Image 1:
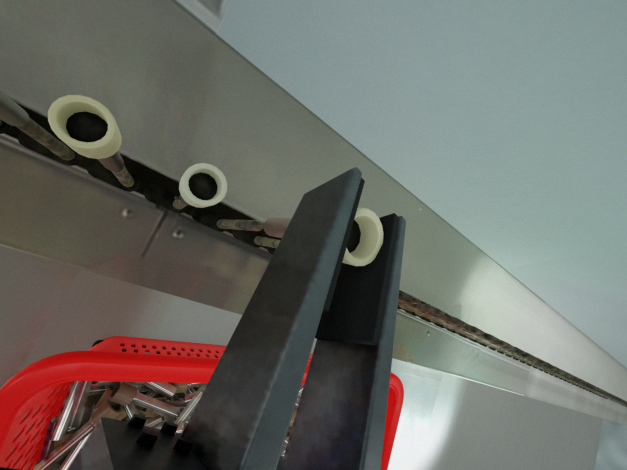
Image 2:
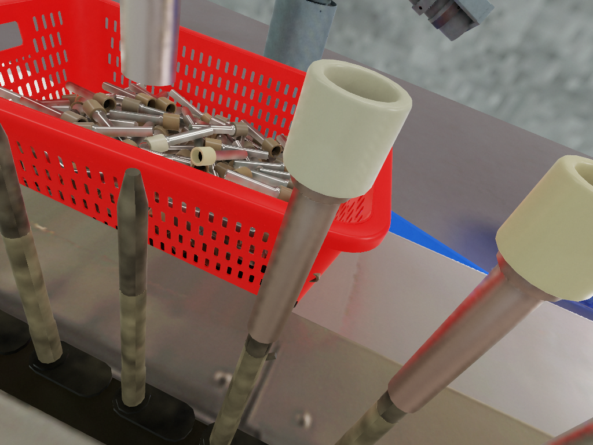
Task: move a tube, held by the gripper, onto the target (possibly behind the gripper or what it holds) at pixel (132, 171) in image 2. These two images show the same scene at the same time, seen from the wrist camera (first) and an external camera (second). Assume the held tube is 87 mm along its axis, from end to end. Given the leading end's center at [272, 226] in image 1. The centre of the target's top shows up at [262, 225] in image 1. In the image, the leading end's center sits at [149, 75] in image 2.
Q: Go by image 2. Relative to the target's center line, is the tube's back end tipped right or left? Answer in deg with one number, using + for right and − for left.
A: 0
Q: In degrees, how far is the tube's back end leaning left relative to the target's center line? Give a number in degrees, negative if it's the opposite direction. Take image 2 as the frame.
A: 0
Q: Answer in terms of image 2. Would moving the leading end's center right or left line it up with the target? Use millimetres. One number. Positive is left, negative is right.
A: +3.7
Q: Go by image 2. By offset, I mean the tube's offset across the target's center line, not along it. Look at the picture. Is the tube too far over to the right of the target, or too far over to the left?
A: right
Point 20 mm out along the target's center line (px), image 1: [272, 226]
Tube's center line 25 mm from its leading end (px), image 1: [289, 228]
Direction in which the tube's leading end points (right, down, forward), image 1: [-0.52, -0.07, 0.85]
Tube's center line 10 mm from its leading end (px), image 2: [150, 30]
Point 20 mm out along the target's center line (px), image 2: [132, 106]
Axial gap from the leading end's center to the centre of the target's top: 28.9 mm
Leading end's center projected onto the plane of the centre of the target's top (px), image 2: [146, 173]
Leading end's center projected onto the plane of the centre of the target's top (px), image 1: [257, 226]
